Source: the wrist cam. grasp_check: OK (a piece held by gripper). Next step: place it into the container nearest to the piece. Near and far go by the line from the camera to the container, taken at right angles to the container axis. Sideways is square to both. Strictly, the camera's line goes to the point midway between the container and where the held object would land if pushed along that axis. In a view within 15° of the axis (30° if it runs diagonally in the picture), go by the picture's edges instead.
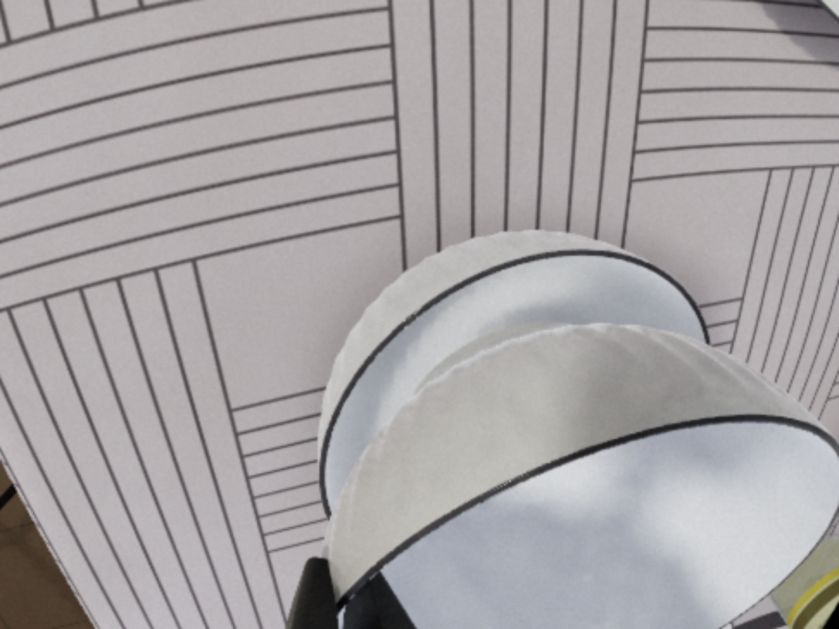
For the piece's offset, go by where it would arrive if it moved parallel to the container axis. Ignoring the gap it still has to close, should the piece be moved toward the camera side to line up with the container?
No

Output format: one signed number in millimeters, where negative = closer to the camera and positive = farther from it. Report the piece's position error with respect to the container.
-24

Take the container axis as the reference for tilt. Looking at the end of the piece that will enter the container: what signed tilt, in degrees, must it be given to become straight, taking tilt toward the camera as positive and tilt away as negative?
-6.3°

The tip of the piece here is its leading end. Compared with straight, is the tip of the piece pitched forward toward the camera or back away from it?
The tip is pitched forward toward the camera.

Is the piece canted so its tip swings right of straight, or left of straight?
Right
